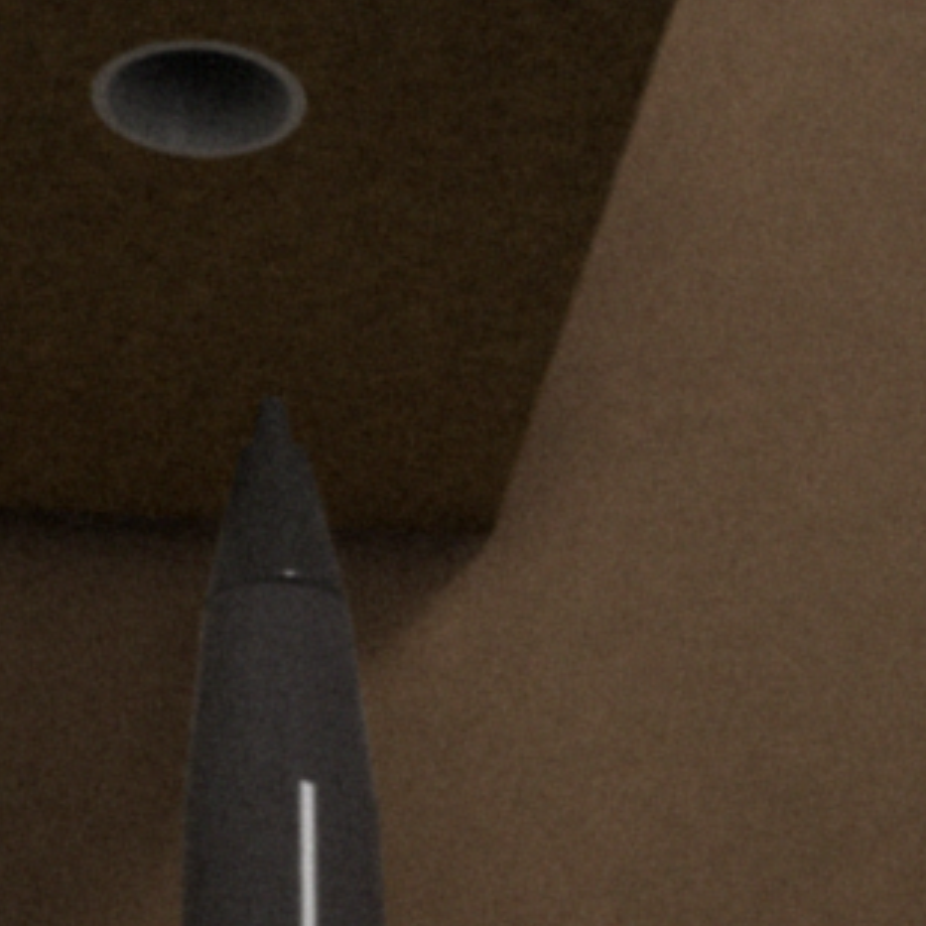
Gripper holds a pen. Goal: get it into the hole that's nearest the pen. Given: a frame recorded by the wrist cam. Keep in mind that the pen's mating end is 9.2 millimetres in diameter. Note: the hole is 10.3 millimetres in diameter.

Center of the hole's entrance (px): (198, 100)
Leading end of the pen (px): (271, 396)
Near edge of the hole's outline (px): (199, 49)
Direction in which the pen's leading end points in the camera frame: [-0.01, -0.74, 0.67]
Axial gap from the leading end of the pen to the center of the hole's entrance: 0.016 m
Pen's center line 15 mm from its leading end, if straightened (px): (260, 682)

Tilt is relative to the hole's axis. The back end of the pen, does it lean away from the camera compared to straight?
No

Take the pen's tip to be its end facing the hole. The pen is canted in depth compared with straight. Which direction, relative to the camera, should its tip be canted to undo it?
Toward the camera

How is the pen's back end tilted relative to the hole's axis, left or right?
Right

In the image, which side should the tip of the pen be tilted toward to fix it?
Right

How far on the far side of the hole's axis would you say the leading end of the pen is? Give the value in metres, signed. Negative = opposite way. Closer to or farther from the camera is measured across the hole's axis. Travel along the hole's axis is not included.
0.003

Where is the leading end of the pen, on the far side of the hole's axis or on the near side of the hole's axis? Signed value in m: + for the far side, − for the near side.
0.003
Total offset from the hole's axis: 0.006 m
